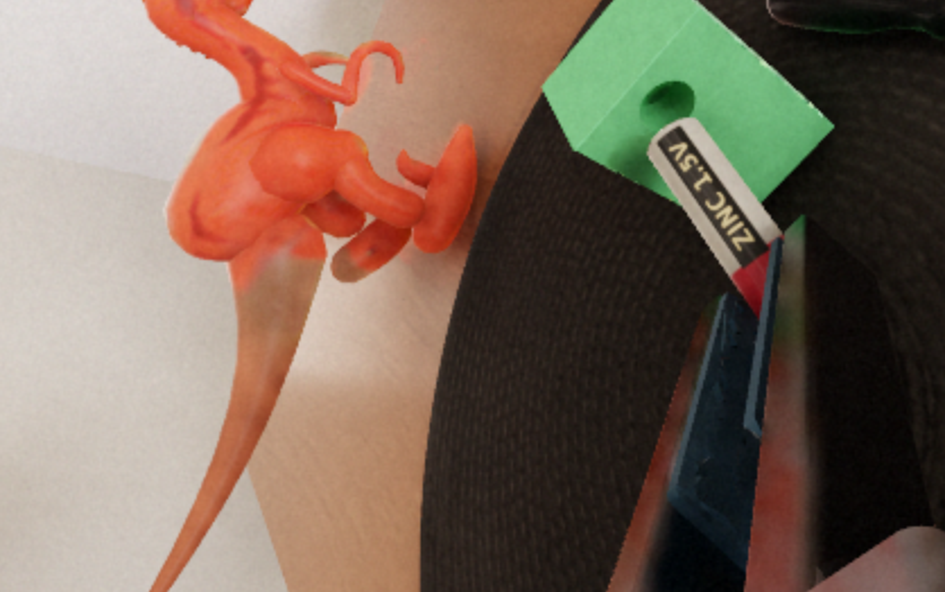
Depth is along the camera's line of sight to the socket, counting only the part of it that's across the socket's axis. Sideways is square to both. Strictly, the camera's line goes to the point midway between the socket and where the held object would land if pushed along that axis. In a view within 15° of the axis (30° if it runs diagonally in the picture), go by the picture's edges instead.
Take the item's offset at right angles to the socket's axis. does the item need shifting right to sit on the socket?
yes
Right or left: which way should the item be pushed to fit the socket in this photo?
It should be pushed to the right.
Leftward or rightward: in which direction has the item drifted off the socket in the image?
Leftward
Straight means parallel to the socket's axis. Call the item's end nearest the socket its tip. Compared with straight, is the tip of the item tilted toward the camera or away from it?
The tip is tilted 19.2° toward the camera.
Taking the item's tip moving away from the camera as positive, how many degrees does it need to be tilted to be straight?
19.2°
